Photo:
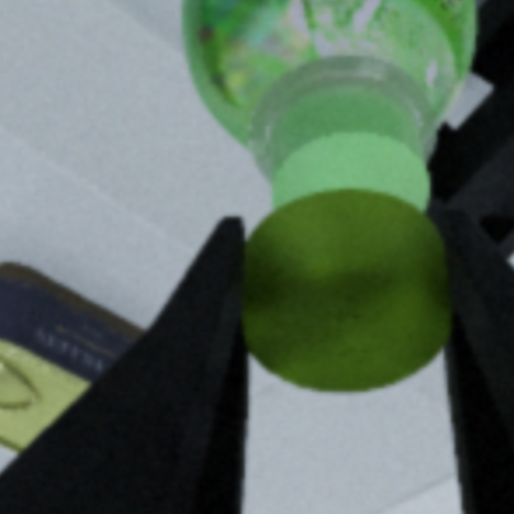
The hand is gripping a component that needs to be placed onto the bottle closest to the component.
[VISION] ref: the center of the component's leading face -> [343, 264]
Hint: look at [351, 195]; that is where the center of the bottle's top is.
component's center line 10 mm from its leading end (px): [347, 315]
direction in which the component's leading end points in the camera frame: [-0.01, -0.67, 0.74]
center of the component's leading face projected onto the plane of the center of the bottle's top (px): [337, 195]
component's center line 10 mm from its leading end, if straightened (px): [348, 314]
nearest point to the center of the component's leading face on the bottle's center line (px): [358, 264]

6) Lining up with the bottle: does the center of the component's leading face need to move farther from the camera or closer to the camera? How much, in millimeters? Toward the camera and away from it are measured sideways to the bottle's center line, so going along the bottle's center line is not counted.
0 mm

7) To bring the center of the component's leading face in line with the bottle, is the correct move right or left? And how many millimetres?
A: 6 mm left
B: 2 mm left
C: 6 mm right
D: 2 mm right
D

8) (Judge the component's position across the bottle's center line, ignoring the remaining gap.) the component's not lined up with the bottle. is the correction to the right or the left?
to the right
